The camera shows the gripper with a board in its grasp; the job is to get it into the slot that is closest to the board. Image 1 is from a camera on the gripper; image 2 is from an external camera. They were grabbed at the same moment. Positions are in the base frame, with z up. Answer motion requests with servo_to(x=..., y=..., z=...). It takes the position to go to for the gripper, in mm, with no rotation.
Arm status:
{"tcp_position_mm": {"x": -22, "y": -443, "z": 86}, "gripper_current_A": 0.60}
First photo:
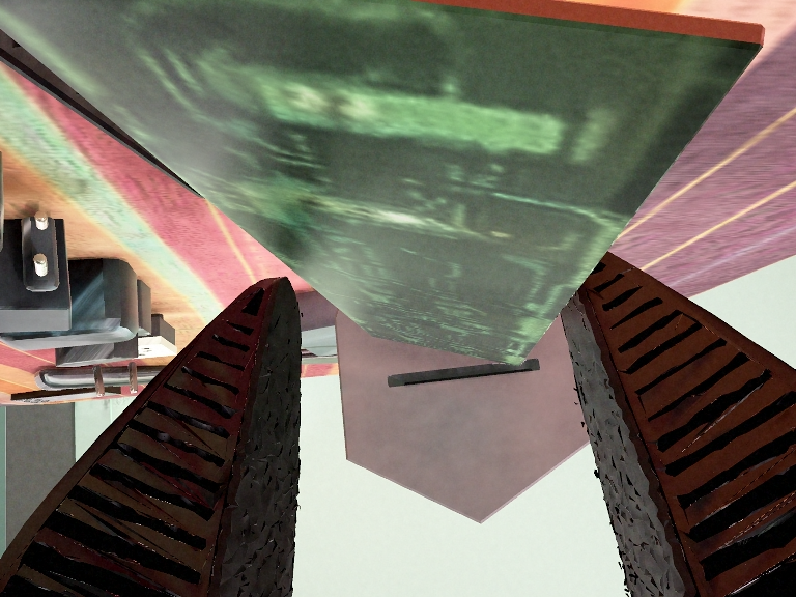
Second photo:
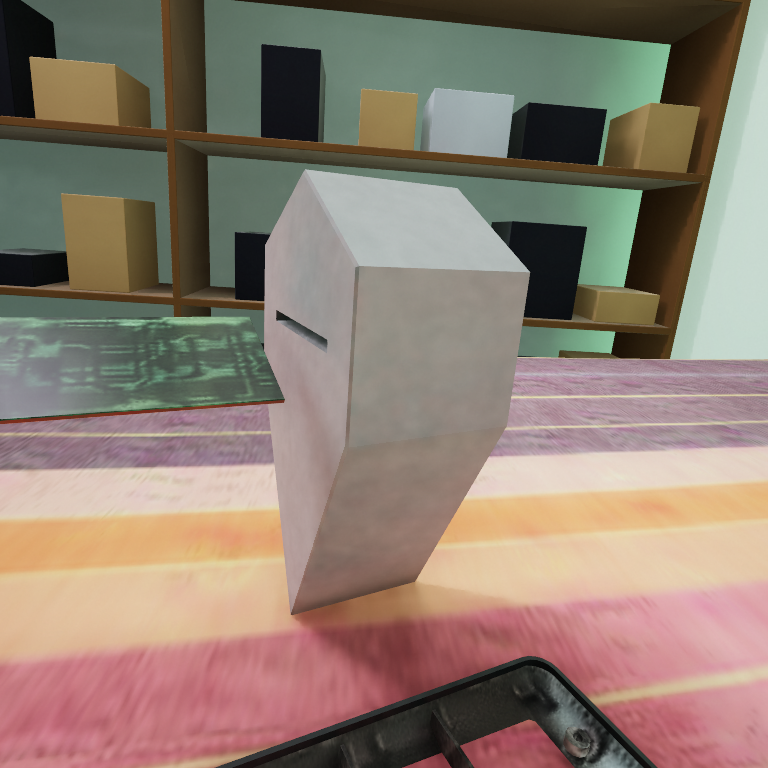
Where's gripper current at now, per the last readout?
0.60 A
